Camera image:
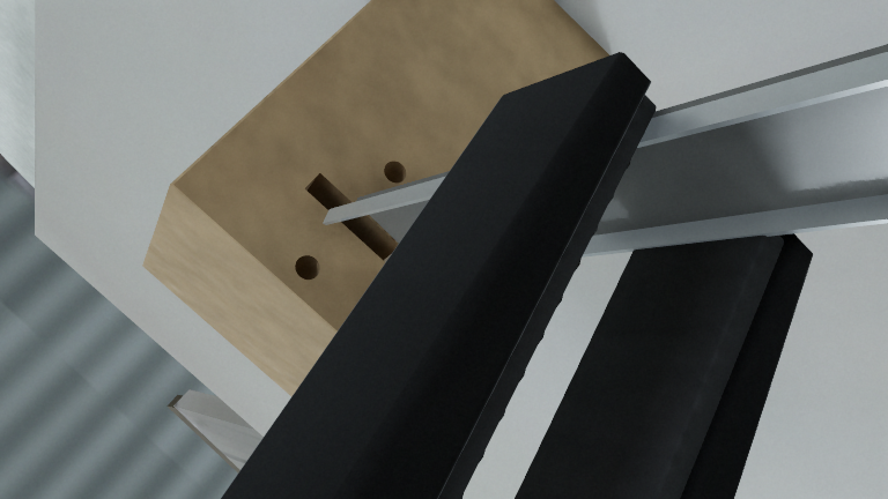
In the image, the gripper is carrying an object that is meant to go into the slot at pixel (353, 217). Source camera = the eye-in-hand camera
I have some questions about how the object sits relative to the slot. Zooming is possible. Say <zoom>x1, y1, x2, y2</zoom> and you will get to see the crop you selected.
<zoom>280, 140, 530, 390</zoom>
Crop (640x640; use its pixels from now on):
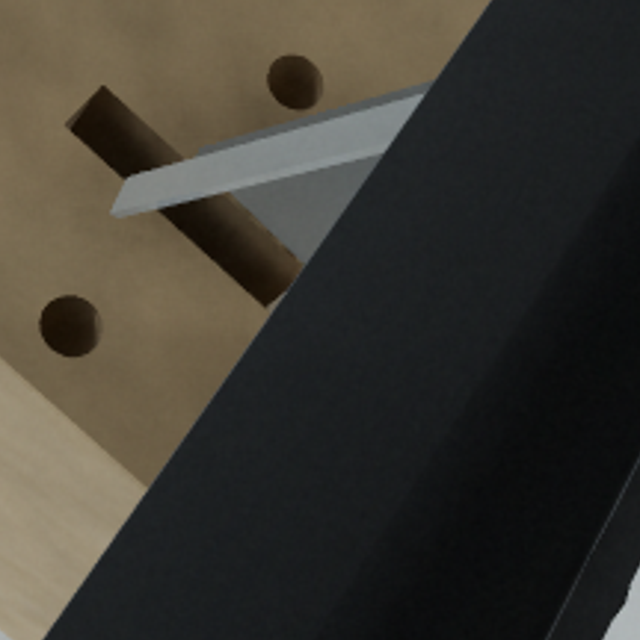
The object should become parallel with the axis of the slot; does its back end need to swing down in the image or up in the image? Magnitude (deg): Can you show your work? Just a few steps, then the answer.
Leading end at (234, 260)
10 mm back along its center line: (305, 246)
If it were straight, that would be at (282, 216)
The difference has a component of 25.3 px down in the image
At about 14.3 px/mm, that's 25.3 / 14.3 = 1.8 mm
Its back end leans asin(1.8 / 10) = 10° that way, so its leading end points up in the image
Answer: up, 10 degrees
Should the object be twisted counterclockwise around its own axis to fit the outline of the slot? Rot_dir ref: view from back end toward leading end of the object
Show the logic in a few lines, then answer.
Across its leading end, its midline runs from (223, 283) to (245, 237)
Matched to the slot, that would run from (218, 278) to (250, 242)
So it's rolled about 17° counterclockwise
Answer: no
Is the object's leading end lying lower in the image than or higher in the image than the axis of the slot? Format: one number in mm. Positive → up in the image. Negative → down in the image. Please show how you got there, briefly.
Leading end at (234, 260), slot at (187, 199)
Gap along the axis ≈ 5.3 mm
Pushed straight in, it lands at (211, 281)
Its miss has a component of 78.2 px down in the image
Scale that way ≈ 13.11 px/mm
Offset = 78.2 / 13.11 = 6.0 mm
Answer: -6.0
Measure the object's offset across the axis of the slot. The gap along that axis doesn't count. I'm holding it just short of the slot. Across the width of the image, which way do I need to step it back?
To the left.
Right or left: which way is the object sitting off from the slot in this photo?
right
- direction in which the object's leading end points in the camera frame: [-0.54, 0.08, 0.84]
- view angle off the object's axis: 28 degrees
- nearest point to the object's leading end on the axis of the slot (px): (210, 176)
